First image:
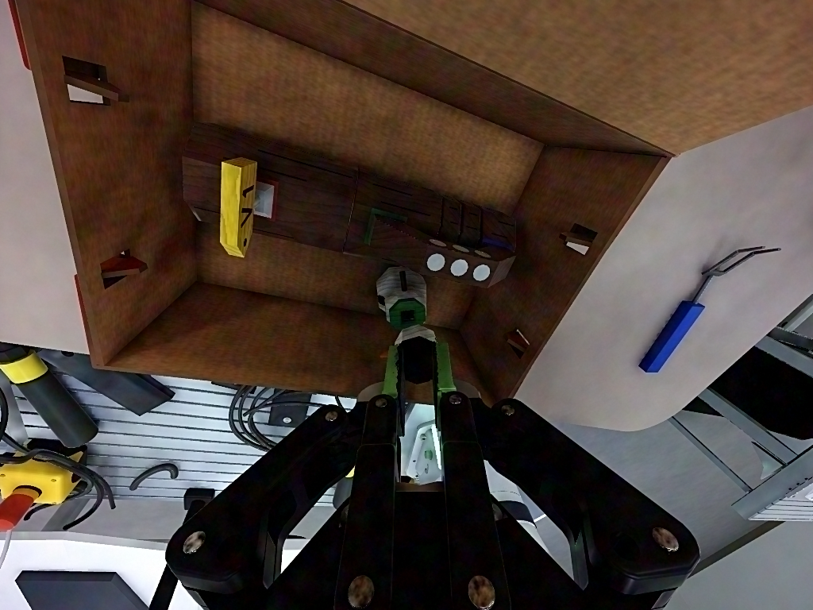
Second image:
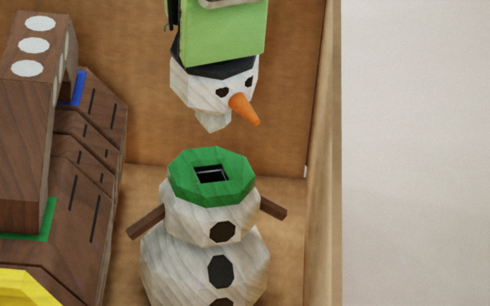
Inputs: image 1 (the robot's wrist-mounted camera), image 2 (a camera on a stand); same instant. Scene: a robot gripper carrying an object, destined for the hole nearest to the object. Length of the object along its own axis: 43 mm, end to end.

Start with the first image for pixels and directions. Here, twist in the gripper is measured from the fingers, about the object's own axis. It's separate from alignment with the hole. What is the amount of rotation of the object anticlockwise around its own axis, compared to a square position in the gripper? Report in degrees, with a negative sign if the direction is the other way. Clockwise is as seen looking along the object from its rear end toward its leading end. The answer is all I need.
+15.6

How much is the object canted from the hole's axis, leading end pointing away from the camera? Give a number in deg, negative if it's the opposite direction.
+6.0

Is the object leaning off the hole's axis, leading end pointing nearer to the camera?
No

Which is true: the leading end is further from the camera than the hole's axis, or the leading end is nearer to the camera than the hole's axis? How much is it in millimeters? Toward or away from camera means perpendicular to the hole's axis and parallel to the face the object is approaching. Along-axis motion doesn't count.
Further, 0.7 mm

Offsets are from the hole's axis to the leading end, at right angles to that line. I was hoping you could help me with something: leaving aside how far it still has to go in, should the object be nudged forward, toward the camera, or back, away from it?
forward

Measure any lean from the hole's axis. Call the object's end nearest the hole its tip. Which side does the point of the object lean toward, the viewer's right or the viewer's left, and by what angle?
The viewer's right, 6.5°

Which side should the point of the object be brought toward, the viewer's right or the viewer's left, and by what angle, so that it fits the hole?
The viewer's left, 6.5°

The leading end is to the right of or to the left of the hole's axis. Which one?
Right

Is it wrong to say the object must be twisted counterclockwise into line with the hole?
Yes
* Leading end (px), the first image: [415, 328]
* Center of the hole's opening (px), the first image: [407, 316]
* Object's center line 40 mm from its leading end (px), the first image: [418, 367]
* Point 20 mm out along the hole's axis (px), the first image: [412, 333]
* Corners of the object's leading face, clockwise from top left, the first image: [409, 326], [418, 323], [422, 331], [412, 334]
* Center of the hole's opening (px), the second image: [211, 170]
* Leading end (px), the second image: [212, 125]
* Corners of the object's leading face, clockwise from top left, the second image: [197, 122], [216, 115], [228, 128], [209, 136]
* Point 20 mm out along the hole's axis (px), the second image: [216, 116]
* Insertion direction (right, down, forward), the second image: [-0.08, 0.81, 0.58]
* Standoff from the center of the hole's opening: 14.6 mm
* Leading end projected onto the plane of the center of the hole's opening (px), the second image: [209, 165]
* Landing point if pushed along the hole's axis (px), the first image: [412, 316]

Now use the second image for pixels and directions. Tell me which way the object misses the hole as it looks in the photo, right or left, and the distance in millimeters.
Left, 0.8 millimeters

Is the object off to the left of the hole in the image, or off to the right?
It's off to the left.

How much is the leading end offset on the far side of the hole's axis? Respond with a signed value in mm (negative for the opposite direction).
+2.8

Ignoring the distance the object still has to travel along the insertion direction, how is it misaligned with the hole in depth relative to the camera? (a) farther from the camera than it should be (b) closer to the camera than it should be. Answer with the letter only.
a
